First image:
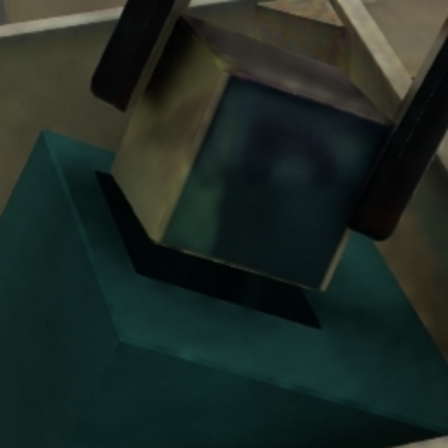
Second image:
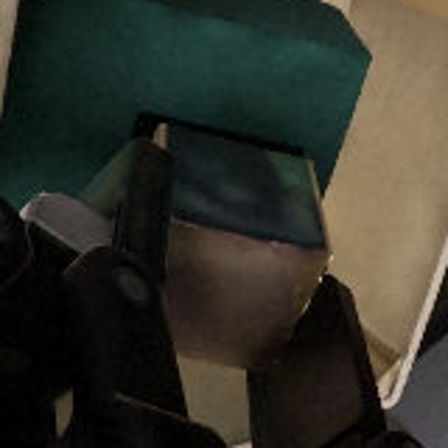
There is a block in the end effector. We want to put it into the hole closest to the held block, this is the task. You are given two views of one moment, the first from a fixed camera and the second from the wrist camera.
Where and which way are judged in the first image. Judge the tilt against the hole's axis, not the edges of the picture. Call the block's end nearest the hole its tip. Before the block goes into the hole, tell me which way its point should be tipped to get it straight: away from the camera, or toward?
Away
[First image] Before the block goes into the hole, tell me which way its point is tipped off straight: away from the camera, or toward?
Toward
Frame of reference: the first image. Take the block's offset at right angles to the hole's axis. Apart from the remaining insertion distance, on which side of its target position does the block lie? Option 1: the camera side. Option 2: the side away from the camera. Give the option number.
1
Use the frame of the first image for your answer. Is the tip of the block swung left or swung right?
It's swung right.
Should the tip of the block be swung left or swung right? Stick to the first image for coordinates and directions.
It should be swung left.
